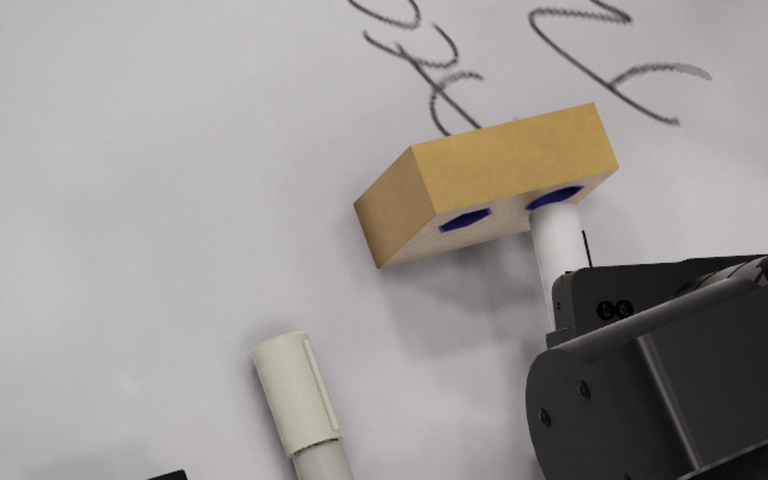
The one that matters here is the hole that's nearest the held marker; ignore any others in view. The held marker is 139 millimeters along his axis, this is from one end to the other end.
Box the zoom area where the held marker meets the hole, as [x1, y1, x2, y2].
[490, 140, 620, 270]
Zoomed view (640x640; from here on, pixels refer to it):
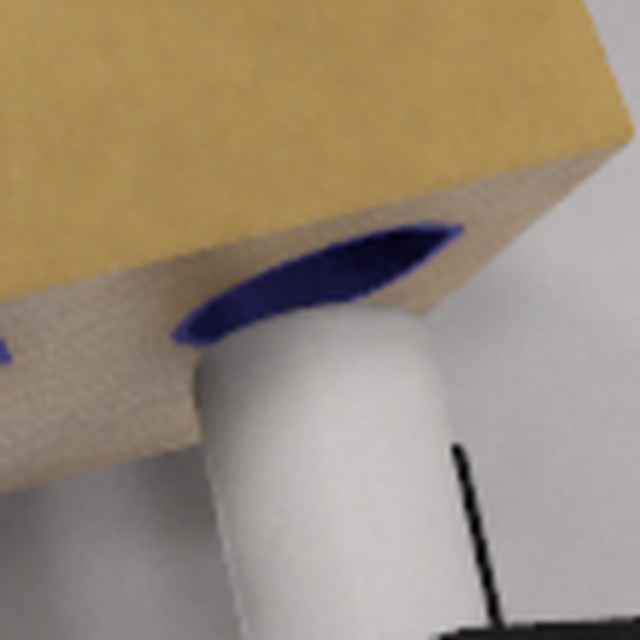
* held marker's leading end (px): (305, 339)
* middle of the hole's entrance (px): (318, 282)
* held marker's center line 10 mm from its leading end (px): (335, 474)
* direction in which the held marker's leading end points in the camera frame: [-0.18, -0.93, 0.31]
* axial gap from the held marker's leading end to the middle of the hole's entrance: 2.8 mm
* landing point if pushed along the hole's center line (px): (291, 302)

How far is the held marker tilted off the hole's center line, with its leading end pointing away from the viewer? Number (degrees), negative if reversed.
6

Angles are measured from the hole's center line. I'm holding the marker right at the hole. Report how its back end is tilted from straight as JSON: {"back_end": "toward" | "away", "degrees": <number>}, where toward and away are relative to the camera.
{"back_end": "toward", "degrees": 6}

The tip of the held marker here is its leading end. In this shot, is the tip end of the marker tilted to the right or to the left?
It's tilted to the right.

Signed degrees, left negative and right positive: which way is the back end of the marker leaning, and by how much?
-8°

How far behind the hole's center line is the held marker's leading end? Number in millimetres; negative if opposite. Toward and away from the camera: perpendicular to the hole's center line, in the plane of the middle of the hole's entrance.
2.8
